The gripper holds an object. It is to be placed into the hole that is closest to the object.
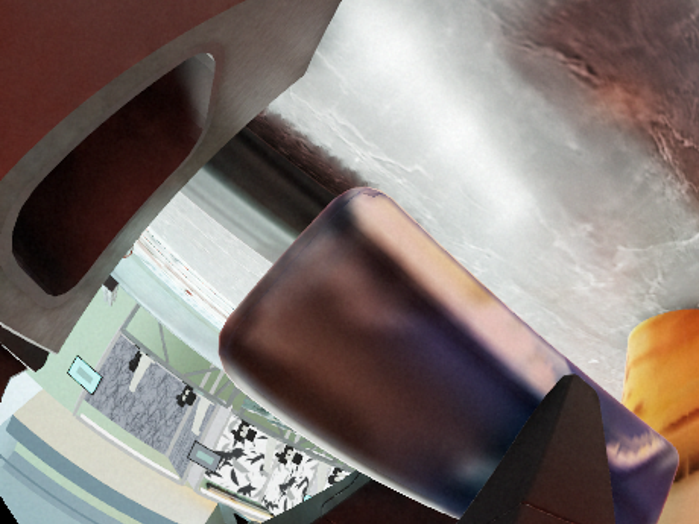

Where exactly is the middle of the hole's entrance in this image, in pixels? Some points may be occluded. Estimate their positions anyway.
[123, 173]

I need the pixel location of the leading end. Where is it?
[278, 260]

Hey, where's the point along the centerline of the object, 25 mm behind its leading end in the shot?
[376, 346]

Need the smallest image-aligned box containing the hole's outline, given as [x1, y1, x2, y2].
[12, 53, 215, 296]

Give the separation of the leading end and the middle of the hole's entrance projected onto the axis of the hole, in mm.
32

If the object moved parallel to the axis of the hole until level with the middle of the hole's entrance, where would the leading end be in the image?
[153, 160]

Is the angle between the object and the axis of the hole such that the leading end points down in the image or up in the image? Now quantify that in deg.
8.7° up

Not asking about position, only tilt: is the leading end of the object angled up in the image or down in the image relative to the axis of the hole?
Up

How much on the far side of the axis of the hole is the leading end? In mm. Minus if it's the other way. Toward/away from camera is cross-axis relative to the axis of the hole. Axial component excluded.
7

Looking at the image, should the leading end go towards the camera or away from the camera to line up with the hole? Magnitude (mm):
7 mm towards

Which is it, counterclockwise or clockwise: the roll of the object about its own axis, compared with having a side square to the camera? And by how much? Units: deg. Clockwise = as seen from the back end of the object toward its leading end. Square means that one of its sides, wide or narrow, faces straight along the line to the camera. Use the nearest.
10.5° clockwise

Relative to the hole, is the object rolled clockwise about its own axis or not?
No

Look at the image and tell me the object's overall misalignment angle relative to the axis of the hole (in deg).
8.7
